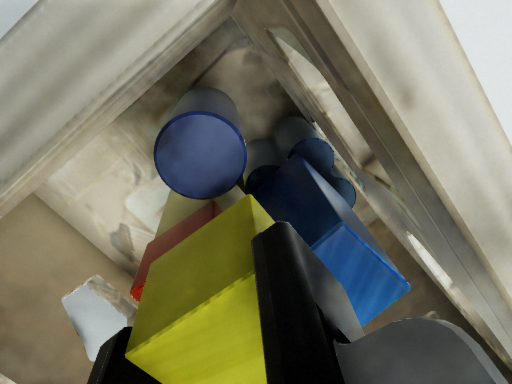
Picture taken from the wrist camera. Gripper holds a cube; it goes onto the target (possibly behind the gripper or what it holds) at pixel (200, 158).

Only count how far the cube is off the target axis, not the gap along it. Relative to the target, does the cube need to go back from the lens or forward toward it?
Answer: Forward toward the lens, 16 mm.
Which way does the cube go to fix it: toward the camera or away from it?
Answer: Toward the camera, 16 mm.
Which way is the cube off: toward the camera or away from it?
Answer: Away from the camera, 16 mm.
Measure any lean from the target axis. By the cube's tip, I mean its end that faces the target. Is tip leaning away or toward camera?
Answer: toward
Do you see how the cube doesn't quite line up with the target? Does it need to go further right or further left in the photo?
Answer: It needs to go further left.
